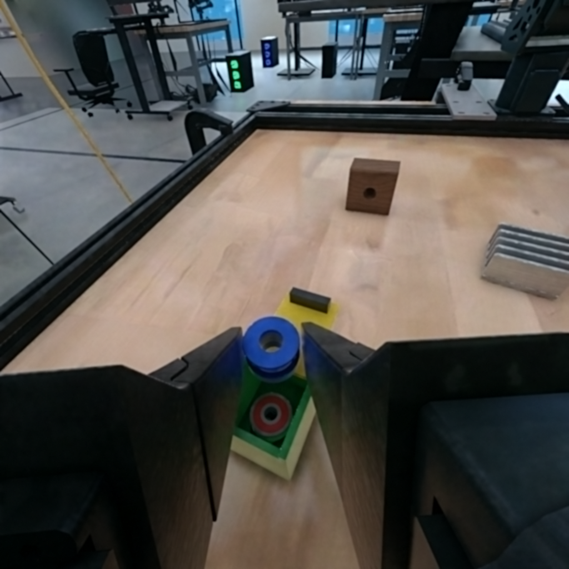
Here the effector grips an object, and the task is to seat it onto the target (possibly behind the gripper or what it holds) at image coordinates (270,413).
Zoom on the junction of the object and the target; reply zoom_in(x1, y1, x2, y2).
zoom_in(180, 330, 340, 490)
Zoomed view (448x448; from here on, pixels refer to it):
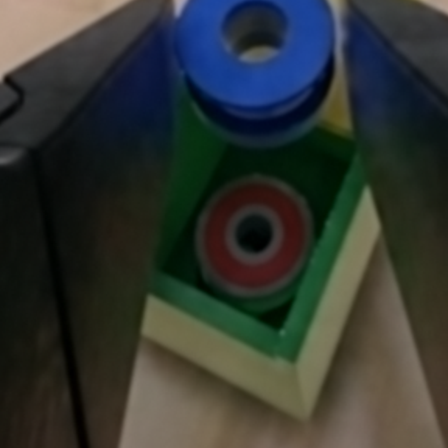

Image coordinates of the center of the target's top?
[254, 233]

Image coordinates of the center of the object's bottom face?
[262, 75]

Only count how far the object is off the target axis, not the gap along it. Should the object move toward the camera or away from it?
toward

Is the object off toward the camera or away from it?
away

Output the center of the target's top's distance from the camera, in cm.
13.5 cm

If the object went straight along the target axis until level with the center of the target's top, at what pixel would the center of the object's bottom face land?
[277, 173]

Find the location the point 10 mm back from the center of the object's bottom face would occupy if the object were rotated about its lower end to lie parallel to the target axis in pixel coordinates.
[256, 35]

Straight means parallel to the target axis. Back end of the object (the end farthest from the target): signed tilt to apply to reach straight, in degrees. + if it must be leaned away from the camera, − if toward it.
7°

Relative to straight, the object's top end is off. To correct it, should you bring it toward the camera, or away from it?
away

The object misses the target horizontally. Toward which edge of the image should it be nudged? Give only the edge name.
left

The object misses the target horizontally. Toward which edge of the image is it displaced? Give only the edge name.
right

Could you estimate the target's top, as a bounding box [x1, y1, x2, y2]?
[193, 173, 314, 299]

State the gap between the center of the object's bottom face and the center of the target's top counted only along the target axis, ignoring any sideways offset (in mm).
31
